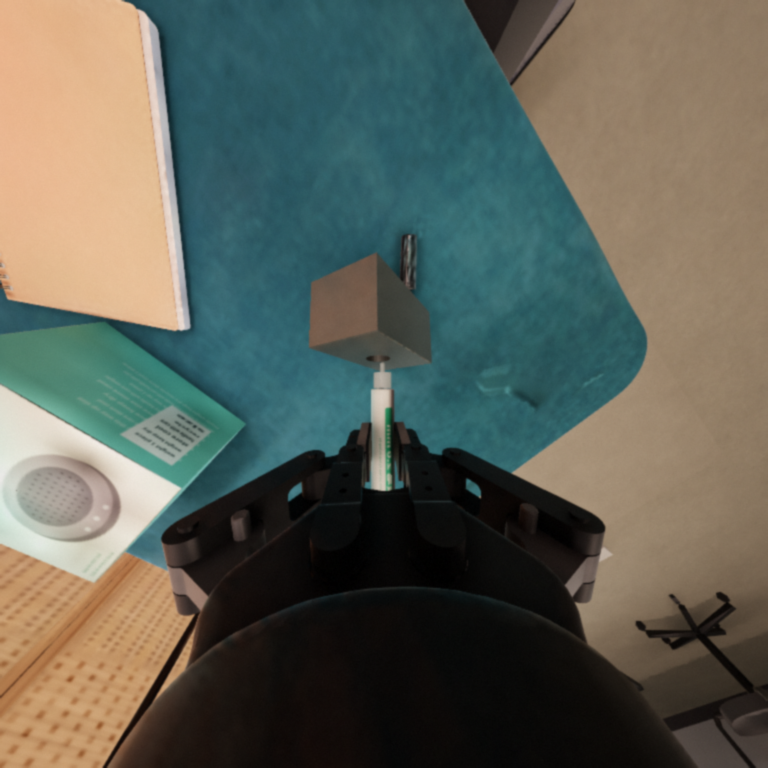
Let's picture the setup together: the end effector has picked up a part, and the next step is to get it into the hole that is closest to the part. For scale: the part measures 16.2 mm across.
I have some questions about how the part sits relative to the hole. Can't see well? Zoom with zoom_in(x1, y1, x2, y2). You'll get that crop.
zoom_in(340, 330, 460, 450)
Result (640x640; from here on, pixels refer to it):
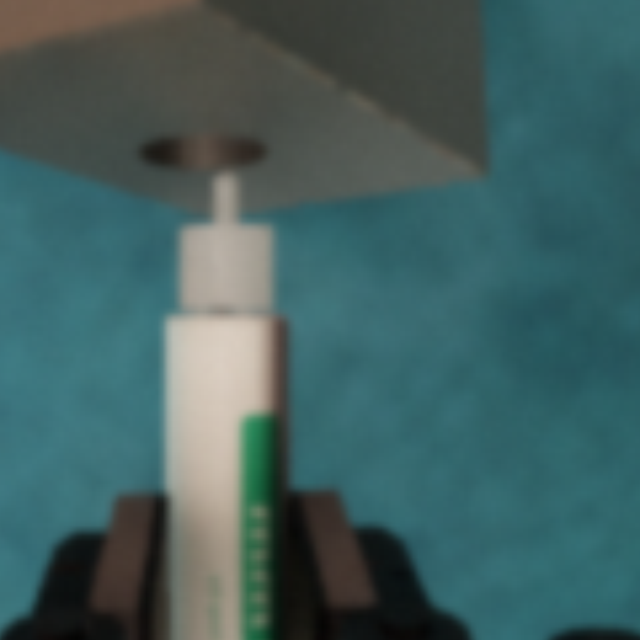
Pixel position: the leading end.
[226, 171]
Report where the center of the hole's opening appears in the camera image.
[203, 153]
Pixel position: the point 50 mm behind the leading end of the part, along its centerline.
[228, 556]
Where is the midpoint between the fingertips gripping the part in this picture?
[228, 585]
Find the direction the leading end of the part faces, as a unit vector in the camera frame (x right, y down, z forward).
[-0.01, -1.00, 0.06]
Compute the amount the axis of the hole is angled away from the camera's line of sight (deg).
75°
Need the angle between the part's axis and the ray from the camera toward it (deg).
81°
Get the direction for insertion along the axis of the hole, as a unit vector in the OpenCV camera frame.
[-0.02, -0.99, 0.16]
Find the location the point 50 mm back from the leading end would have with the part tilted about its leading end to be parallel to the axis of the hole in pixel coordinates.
[232, 560]
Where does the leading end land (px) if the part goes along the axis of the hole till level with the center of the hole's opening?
[225, 148]
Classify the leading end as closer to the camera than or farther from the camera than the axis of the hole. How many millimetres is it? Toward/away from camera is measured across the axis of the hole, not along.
Can't tell exactly from this view: somewhere between 5 mm closer and 7 mm farther. A closer look or another angle would help.
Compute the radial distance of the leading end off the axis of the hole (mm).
4 mm
